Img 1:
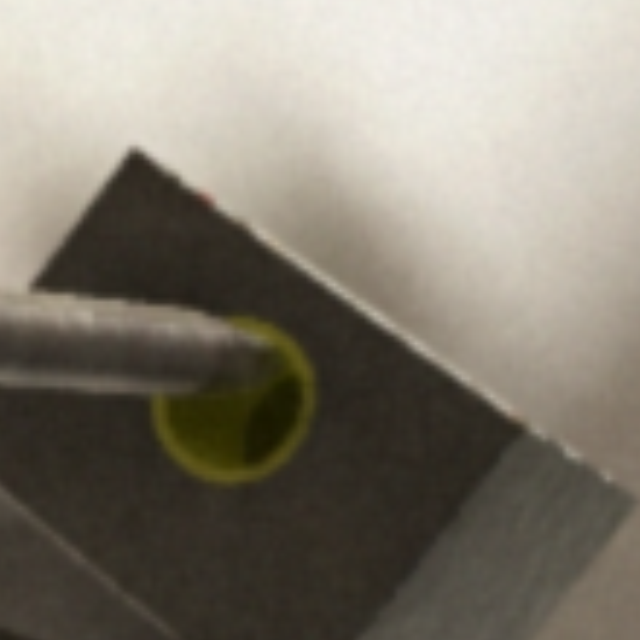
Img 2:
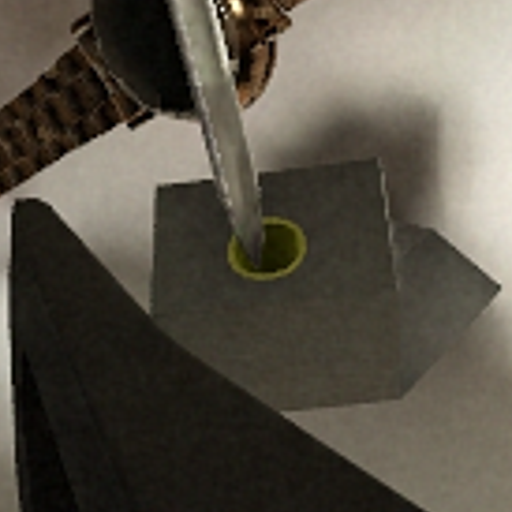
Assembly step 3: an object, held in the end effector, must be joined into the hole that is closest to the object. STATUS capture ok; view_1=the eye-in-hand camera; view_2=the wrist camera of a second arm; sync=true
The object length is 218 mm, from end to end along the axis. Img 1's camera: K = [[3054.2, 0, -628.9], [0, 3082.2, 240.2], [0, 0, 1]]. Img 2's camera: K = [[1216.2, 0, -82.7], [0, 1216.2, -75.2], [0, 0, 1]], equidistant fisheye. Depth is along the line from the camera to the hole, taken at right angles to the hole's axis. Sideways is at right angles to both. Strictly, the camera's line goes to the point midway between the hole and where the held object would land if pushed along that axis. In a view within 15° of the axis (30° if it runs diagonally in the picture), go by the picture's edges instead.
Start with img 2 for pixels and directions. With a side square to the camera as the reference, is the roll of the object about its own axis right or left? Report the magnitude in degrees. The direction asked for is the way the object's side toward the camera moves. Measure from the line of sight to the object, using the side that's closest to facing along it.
Can't tell exactly from this view: probably between 16° left and 15° right. A closer look or another angle would help.

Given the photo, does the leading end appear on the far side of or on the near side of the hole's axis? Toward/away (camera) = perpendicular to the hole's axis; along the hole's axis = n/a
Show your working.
Img 2: leading end at [257, 267], hole at [266, 248]
Img 1: leading end at [280, 362], hole at [232, 400]
Let g be the gap along the axis, d the offset away from img 2's camera, and s the offset to the right in img 2
s ≈ -1.8 mm
In img 2 it looks -2.5 mm out along the axis: 0.65 g + 0.76 d + 0.01 s = -2.5
In img 1 it looks -3.7 mm across the axis (down is positive): 1.0 d - 0.04 s = -3.7
Solving: g = 0.6 mm, d = -3.8 mm
Final answer: near side

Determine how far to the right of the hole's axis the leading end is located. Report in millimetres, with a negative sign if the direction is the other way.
-1.8

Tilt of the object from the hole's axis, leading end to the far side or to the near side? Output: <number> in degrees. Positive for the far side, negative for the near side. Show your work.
Leading end at [257, 267]
30 mm back along its center line: [214, 92]
If it were straight, that would be at [230, 115]
The difference has a component of 27.9 px to the far side
At about 5.43 px/mm, that's 27.9 / 5.43 = 5.1 mm
Its back end leans asin(5.1 / 30) = 10° that way, so its leading end points to the near side
Final answer: -10

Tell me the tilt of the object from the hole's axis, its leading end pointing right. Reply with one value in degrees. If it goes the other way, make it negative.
3

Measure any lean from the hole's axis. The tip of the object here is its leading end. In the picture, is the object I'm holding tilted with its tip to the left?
No
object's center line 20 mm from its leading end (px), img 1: [151, 350]
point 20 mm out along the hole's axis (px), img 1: [115, 335]
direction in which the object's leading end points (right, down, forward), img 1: [0.63, 0.07, 0.77]
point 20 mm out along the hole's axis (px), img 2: [250, 150]
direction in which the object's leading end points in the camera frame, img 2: [0.32, 0.88, 0.35]
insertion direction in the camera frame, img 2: [0.29, 0.81, 0.51]
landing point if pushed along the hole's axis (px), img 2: [257, 270]
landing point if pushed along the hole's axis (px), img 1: [284, 364]

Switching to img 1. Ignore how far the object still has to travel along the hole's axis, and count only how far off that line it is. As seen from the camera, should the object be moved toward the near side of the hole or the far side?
far
